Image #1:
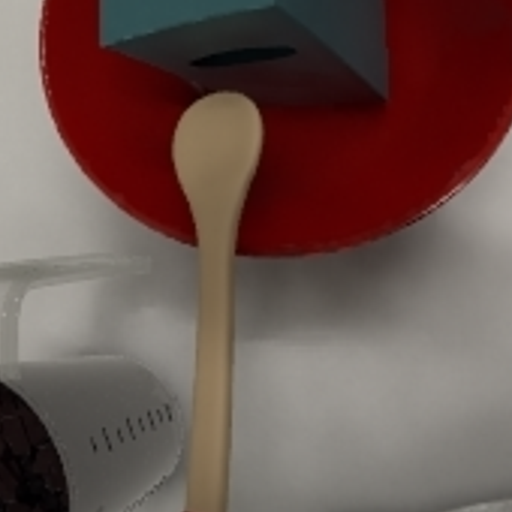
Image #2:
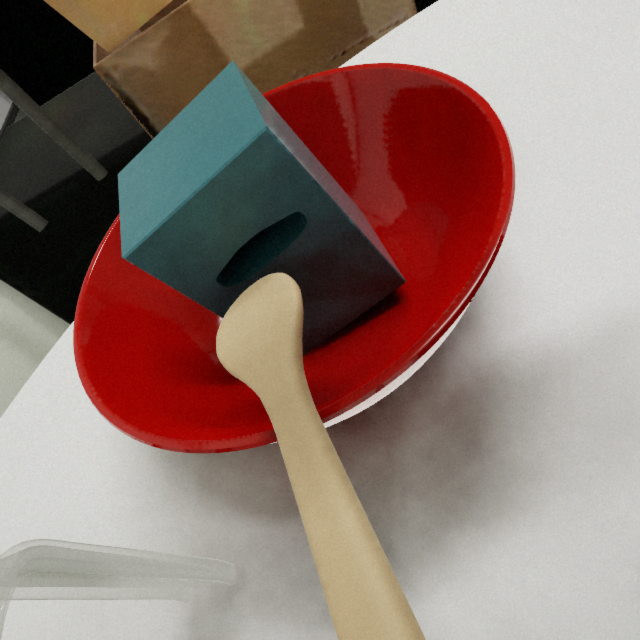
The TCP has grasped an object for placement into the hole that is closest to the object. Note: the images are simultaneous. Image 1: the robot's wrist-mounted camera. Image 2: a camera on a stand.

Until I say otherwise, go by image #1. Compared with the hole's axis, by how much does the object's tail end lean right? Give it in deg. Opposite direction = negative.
2

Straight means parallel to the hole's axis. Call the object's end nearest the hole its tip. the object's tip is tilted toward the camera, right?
no

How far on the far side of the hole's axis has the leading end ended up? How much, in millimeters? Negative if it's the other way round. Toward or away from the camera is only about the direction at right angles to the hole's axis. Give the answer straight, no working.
5.5

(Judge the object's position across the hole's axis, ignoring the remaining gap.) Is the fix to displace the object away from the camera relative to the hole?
No
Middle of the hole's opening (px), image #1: [240, 56]
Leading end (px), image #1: [215, 96]
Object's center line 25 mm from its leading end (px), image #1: [216, 172]
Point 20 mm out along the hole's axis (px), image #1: [241, 121]
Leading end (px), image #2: [247, 293]
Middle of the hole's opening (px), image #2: [260, 250]
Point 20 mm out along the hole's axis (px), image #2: [276, 294]
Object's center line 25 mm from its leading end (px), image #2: [265, 342]
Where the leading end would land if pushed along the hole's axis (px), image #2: [239, 270]
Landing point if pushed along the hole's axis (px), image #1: [214, 61]

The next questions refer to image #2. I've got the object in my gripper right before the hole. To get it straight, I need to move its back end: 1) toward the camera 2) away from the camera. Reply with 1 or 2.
2
